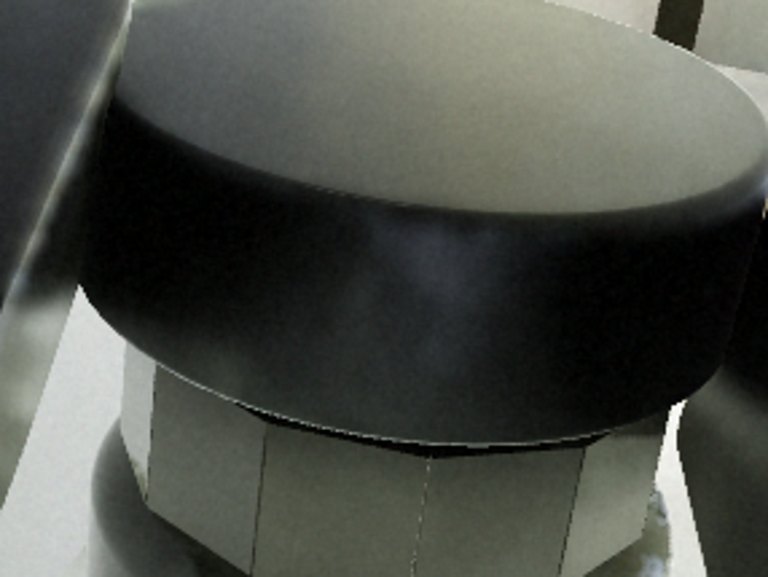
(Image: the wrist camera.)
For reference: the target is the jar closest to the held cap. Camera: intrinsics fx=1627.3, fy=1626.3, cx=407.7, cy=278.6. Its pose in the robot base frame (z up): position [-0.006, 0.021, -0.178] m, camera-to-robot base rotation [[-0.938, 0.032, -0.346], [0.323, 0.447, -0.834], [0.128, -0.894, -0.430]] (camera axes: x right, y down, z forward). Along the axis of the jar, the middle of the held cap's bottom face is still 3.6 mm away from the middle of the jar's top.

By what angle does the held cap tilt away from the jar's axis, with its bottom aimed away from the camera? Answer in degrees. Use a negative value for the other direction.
+1.0
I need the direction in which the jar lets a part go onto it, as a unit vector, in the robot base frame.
[0.00, 0.00, -1.00]
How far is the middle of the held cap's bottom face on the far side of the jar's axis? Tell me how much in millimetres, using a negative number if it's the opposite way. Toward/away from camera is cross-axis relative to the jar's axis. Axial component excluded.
-2.1
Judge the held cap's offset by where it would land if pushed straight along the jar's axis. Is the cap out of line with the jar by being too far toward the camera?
Yes
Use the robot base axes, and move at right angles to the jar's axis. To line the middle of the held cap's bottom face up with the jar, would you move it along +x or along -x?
-x
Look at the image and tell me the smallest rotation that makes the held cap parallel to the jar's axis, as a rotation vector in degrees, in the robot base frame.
[1, -1, 0]
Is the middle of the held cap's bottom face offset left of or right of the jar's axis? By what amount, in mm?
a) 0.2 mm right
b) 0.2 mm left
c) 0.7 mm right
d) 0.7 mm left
d
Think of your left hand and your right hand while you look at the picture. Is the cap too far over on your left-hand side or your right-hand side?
It's too far over on the left-hand side.
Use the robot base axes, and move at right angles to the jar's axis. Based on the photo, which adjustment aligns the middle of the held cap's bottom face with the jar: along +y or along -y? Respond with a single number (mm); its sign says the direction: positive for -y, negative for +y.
+1.7
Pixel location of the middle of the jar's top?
(409, 308)
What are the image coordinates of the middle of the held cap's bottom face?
(403, 273)
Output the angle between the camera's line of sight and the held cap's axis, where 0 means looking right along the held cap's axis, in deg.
63.8
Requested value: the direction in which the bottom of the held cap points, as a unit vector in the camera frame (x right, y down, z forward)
[-0.12, 0.89, 0.44]
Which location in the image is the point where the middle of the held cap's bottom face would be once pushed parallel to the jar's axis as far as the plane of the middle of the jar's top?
(396, 321)
